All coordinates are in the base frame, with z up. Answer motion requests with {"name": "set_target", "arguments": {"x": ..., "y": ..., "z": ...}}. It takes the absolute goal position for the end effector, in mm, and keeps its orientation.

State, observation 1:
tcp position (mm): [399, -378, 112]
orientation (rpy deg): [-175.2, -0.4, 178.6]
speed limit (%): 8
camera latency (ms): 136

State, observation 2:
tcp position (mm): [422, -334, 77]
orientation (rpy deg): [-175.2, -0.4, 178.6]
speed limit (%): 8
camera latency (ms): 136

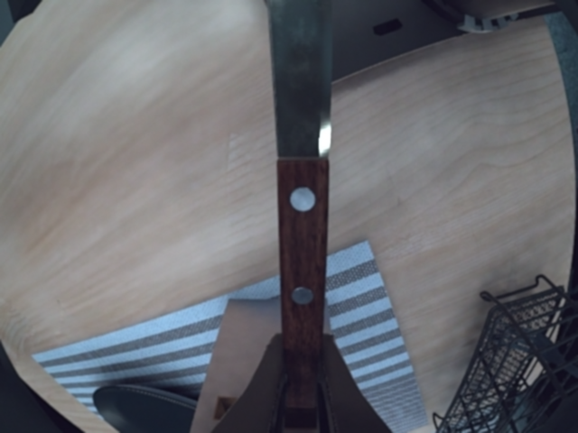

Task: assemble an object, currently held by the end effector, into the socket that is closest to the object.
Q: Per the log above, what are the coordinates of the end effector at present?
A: [422, -334, 77]
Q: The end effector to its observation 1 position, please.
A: {"name": "set_target", "arguments": {"x": 399, "y": -378, "z": 112}}
